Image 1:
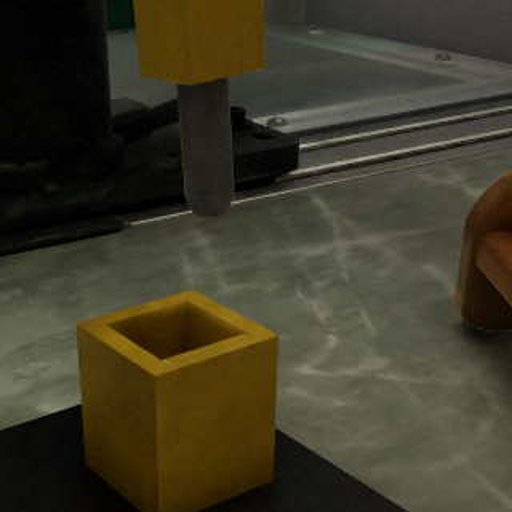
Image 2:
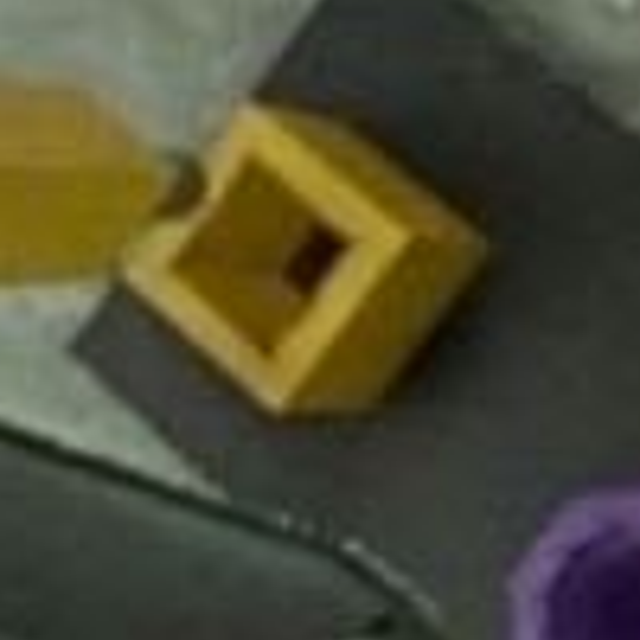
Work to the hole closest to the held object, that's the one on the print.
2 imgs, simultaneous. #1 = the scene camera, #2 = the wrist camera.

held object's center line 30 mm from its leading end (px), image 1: (198, 16)
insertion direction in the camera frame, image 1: [0.04, 0.86, 0.50]
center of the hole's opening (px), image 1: (175, 328)
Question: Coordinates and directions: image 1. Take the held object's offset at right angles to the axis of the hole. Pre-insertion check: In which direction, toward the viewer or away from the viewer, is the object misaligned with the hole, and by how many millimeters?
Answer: Toward the viewer, 2.4 mm
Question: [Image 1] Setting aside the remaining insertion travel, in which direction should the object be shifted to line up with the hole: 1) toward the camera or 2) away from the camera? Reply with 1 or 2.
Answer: 2
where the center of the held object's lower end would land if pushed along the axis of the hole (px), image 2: (266, 198)
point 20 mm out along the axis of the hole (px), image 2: (188, 248)
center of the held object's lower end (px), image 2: (186, 185)
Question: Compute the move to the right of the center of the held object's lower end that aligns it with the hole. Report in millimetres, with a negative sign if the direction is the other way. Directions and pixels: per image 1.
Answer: -6.2
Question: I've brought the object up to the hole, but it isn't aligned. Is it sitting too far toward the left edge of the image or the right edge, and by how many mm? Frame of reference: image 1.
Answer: The right edge, 6.2 mm
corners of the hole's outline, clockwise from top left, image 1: (109, 324), (186, 302), (242, 332), (162, 358)
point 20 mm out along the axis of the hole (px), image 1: (173, 218)
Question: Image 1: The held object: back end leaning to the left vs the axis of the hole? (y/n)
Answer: yes
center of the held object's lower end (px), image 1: (210, 212)
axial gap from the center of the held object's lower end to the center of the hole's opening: 21.7 mm
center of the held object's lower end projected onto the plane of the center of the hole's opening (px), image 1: (210, 333)
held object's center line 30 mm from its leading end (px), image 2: (53, 183)
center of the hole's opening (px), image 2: (262, 255)
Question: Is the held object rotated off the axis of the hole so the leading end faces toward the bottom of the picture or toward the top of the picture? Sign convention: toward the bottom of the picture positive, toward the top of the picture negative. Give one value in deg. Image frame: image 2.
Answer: -4
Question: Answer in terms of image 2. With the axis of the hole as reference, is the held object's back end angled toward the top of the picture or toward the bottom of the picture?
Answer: down
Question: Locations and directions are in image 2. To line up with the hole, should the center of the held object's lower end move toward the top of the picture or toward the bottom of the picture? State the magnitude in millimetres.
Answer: down, 6.6 mm
